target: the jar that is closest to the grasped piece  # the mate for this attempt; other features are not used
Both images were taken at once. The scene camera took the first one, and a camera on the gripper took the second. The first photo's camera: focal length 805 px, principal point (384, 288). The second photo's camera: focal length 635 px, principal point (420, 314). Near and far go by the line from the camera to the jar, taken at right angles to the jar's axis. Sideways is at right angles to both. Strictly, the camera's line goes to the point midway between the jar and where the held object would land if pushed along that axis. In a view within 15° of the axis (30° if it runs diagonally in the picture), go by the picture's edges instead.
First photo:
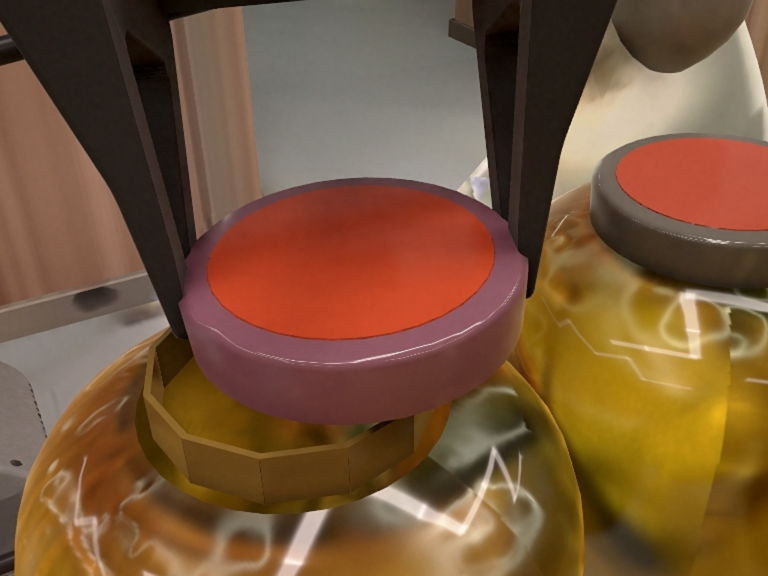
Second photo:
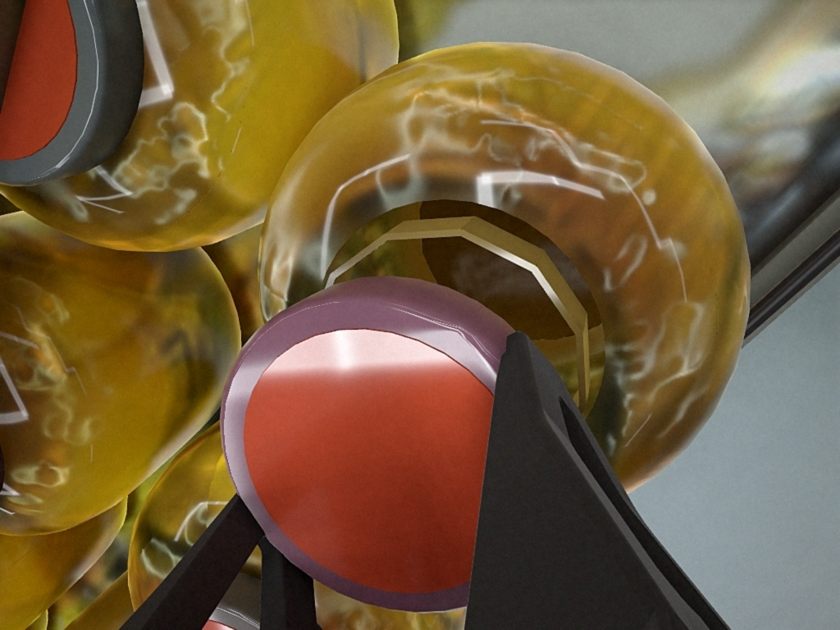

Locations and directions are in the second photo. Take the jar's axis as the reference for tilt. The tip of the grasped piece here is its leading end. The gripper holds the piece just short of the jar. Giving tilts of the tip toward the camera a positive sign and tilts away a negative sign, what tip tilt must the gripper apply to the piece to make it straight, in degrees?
+3°

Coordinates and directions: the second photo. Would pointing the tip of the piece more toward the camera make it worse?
No

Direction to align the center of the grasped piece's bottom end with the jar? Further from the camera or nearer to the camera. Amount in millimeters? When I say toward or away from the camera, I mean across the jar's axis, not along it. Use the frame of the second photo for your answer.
16.3 mm nearer

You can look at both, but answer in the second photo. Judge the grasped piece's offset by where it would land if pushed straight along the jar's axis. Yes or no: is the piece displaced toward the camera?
No
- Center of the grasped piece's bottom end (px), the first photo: (356, 309)
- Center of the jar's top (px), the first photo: (292, 353)
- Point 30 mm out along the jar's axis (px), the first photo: (281, 229)
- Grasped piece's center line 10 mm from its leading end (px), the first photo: (352, 271)
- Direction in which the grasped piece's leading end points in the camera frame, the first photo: [0.06, 0.82, 0.56]
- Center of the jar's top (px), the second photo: (439, 369)
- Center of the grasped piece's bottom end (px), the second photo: (400, 433)
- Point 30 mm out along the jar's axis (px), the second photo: (391, 443)
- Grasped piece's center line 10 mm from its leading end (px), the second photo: (385, 456)
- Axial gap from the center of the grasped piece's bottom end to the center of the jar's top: 4.8 mm
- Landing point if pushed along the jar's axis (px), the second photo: (407, 422)
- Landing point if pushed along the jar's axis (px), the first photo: (357, 327)

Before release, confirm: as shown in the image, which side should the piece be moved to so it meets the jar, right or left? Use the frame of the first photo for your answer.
Left

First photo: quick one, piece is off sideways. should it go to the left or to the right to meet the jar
to the left
